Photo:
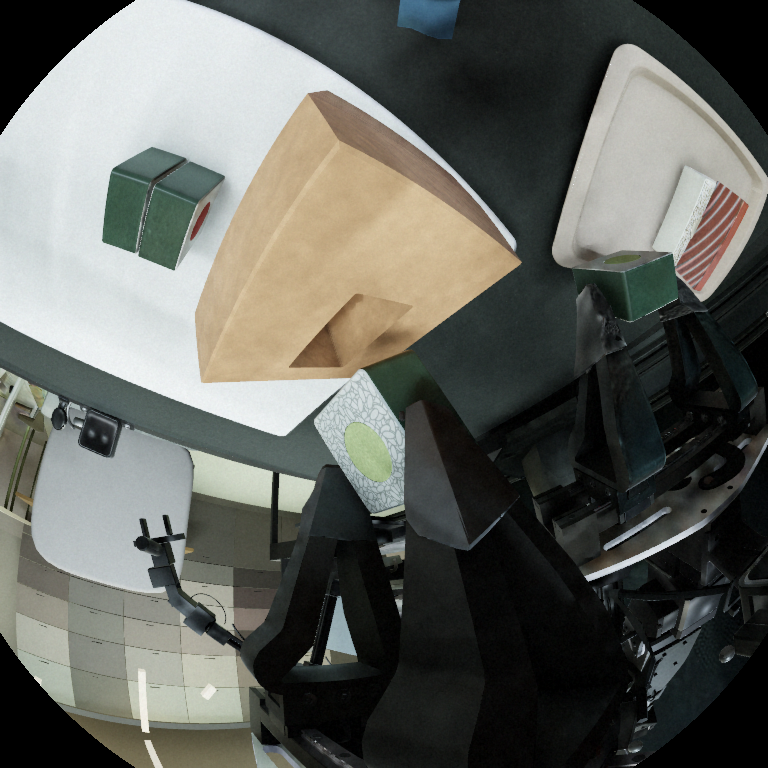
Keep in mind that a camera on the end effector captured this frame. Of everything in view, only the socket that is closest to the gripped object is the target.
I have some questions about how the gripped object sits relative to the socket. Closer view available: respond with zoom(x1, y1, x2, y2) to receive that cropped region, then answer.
zoom(220, 270, 470, 520)
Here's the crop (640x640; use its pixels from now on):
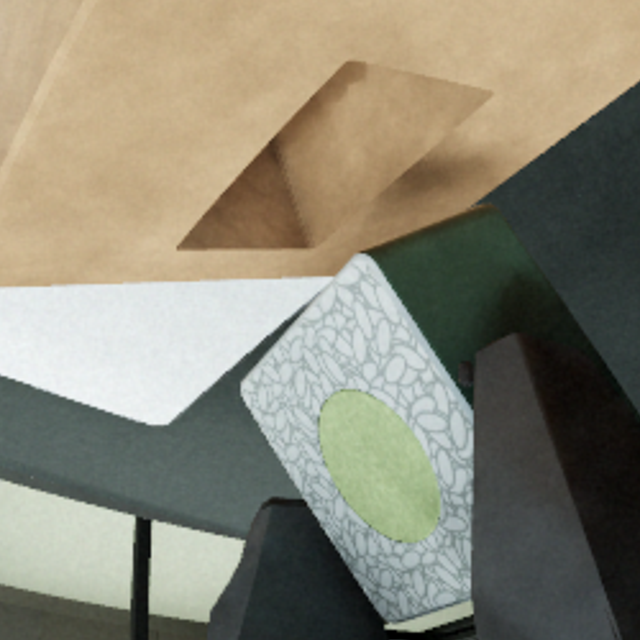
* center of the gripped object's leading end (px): (353, 297)
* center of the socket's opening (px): (327, 172)
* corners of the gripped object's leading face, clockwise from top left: (358, 245), (493, 194), (350, 331), (234, 386)
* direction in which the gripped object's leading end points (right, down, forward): [-0.54, -0.83, 0.15]
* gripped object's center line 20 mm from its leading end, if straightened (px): (409, 455)
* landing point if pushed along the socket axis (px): (312, 178)

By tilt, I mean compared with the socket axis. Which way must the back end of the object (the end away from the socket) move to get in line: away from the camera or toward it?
Toward it

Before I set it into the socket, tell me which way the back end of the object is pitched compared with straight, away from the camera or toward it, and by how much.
Away from the camera by 6.8°

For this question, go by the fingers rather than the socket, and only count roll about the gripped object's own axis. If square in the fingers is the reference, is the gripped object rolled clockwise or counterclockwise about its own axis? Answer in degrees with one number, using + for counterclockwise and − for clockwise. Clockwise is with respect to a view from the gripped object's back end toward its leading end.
+9.6

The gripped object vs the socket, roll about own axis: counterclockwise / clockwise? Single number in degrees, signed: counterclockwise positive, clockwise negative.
+8.9

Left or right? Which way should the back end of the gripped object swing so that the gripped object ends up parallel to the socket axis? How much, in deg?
left, 12.6 degrees

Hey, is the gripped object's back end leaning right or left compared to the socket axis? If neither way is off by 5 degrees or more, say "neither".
right
